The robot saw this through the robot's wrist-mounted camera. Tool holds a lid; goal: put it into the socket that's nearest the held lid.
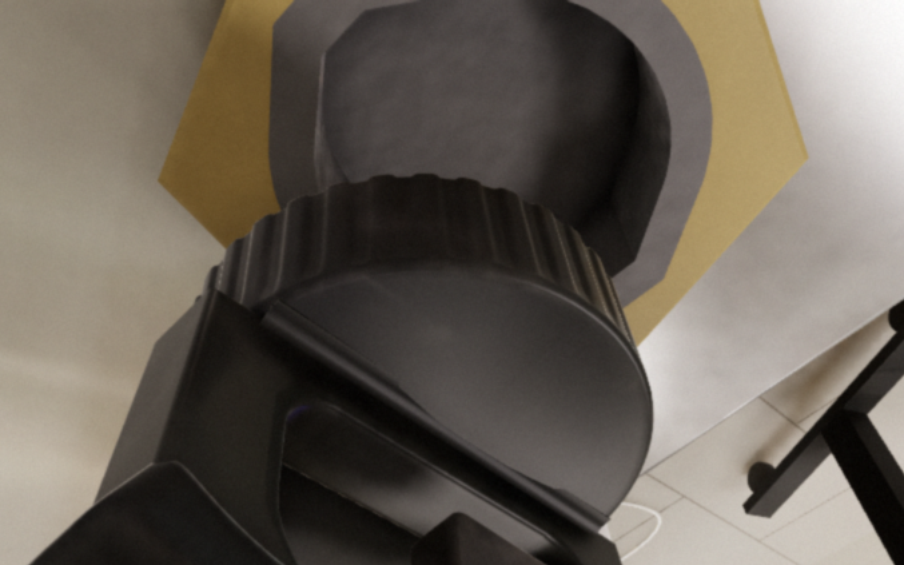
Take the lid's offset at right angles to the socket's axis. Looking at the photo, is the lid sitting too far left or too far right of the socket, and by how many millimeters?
Too far left, 19 mm

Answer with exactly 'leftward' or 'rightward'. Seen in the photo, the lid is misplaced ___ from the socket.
leftward

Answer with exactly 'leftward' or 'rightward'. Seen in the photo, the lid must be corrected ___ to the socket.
rightward

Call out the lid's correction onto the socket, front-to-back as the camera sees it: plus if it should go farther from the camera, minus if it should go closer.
-8 mm

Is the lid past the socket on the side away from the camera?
Yes

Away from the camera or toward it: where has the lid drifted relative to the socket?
Away from it

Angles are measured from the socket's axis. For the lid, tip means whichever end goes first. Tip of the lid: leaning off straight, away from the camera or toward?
Away

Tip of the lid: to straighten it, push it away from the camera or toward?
Toward
